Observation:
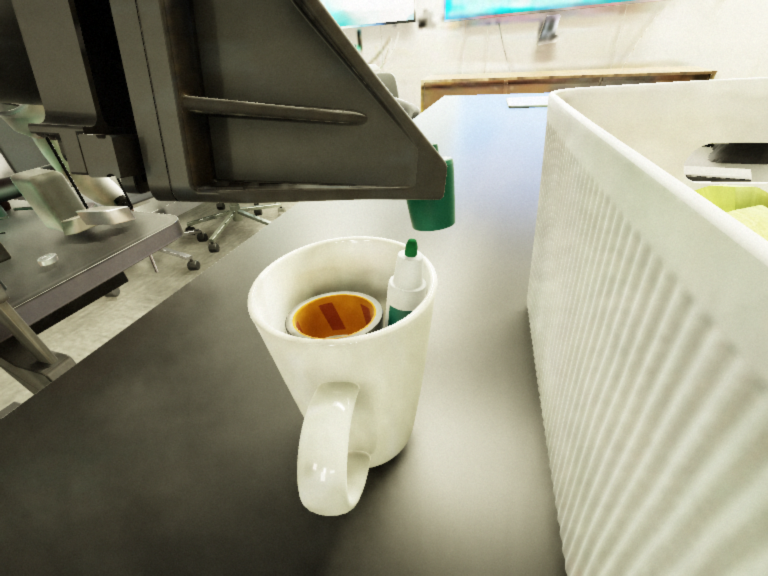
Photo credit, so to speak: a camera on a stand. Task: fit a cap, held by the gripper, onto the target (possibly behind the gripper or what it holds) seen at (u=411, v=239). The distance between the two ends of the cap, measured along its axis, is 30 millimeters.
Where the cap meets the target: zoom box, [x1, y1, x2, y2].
[370, 180, 470, 280]
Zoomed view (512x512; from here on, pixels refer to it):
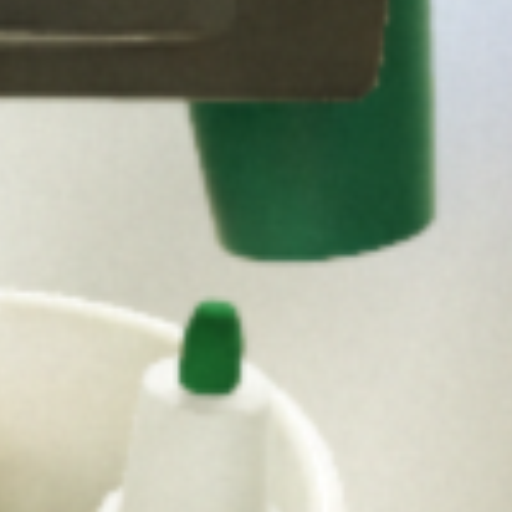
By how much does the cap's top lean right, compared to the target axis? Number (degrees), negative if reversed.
-7
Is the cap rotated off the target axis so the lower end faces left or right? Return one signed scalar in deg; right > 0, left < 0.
7
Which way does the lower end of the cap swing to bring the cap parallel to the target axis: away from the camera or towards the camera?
away
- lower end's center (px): (325, 231)
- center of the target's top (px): (214, 305)
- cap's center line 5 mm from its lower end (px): (318, 168)
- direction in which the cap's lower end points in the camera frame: [0.16, 0.89, 0.42]
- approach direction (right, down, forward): [0.06, 0.82, 0.57]
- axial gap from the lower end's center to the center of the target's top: 7.1 mm
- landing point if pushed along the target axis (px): (323, 314)
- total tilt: 11°
